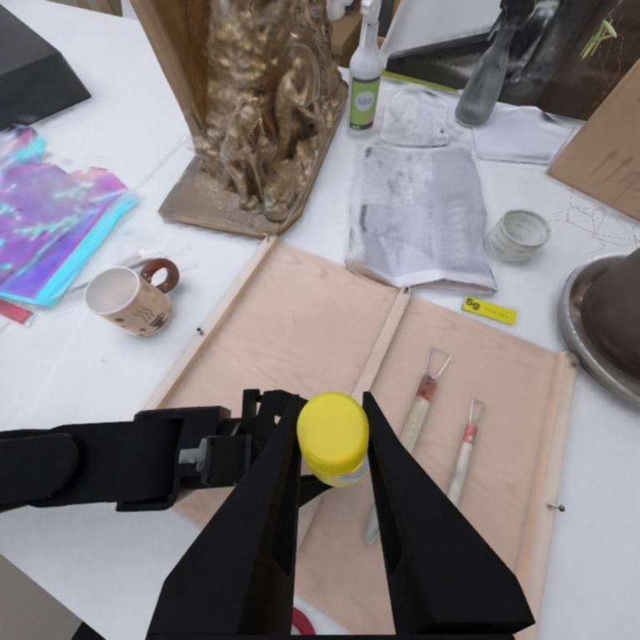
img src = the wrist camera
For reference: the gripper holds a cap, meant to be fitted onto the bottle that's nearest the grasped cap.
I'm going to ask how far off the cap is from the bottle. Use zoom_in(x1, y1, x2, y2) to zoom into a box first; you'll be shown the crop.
zoom_in(260, 360, 400, 500)
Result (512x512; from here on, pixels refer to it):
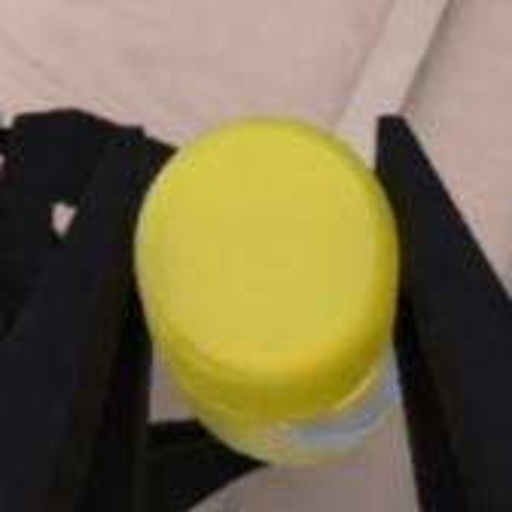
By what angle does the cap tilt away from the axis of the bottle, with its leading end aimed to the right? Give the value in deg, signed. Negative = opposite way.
2
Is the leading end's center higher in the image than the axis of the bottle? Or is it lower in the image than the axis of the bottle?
Higher
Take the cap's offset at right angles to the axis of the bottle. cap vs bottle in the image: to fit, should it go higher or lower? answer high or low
low
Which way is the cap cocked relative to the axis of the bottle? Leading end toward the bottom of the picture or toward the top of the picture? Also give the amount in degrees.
18° down
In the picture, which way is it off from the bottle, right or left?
left
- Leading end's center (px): [269, 284]
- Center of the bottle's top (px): [319, 342]
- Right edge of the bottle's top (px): [406, 343]
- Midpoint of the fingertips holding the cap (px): [261, 148]
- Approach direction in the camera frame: [0.03, 0.38, 0.92]
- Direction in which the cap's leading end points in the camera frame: [0.07, 0.65, 0.76]
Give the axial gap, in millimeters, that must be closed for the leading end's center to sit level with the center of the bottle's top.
Can't tell exactly from nearly end-on: about 19 to 36 mm. A side view would help.
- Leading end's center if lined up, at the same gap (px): [333, 360]
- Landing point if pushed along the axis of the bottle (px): [266, 280]
